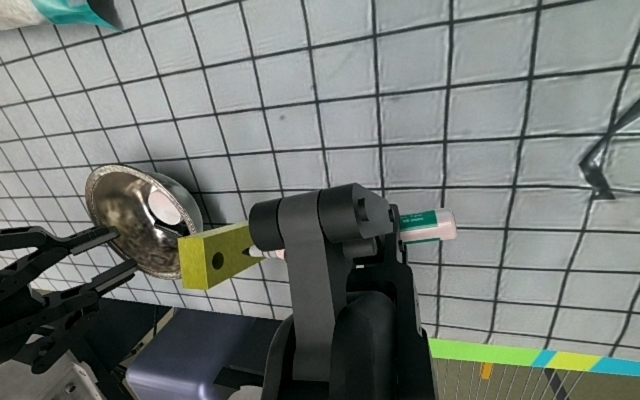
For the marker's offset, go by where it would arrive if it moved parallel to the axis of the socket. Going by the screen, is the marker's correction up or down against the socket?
The correction is down on the screen.

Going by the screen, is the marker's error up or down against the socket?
The error is up on the screen.

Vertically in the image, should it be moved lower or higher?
Lower

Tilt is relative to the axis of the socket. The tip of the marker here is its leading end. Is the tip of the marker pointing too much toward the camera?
No

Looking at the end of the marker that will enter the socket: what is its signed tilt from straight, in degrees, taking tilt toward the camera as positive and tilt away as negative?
-2°

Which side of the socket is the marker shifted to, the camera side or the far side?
The camera side, 6.2 mm.

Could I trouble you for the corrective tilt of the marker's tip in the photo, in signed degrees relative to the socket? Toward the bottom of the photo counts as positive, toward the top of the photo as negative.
-7°
